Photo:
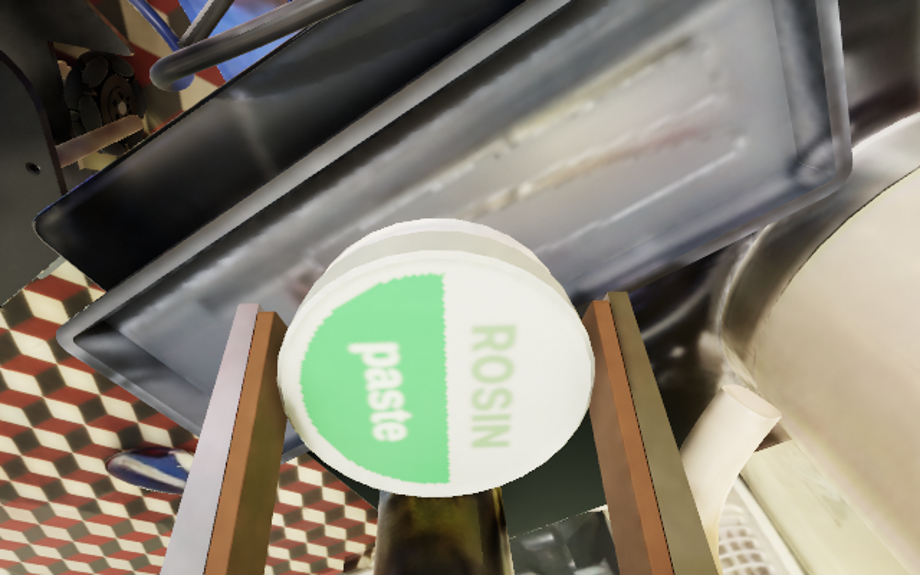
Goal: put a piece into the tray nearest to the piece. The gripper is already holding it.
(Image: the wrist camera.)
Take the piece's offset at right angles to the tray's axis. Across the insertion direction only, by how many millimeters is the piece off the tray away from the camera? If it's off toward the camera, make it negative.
-7.2 mm

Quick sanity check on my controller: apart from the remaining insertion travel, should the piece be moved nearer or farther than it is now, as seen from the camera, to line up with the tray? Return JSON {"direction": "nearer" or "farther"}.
{"direction": "farther"}

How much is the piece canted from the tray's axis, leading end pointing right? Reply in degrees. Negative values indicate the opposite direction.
1

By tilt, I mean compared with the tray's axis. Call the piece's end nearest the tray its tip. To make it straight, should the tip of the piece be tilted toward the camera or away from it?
The tip should be tilted 5° toward the camera.

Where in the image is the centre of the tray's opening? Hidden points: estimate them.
(435, 262)

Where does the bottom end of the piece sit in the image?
(438, 340)

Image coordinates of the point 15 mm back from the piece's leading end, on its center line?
(438, 385)

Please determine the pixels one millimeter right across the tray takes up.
3.1

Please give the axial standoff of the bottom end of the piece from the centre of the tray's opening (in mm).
47.9 mm

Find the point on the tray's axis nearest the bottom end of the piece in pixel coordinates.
(439, 364)

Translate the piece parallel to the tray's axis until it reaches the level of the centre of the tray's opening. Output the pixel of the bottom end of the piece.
(434, 242)
